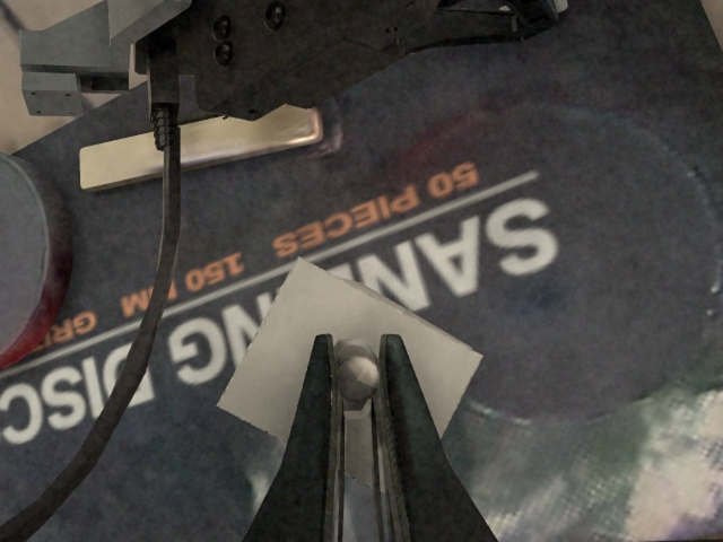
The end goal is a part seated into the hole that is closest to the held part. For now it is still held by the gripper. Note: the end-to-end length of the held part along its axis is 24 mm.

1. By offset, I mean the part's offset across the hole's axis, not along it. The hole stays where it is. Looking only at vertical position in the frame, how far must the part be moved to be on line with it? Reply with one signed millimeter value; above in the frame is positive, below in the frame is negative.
-6.4 mm

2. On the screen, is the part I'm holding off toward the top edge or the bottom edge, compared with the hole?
top

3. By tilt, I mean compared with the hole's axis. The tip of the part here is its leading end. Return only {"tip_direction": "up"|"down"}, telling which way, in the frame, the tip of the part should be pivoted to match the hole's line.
{"tip_direction": "down"}

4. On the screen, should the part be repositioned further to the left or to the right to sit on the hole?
It should be repositioned further to the left.

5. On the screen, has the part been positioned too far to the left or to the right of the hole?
It has been positioned too far to the right.

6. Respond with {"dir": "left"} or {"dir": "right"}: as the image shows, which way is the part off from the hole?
{"dir": "right"}
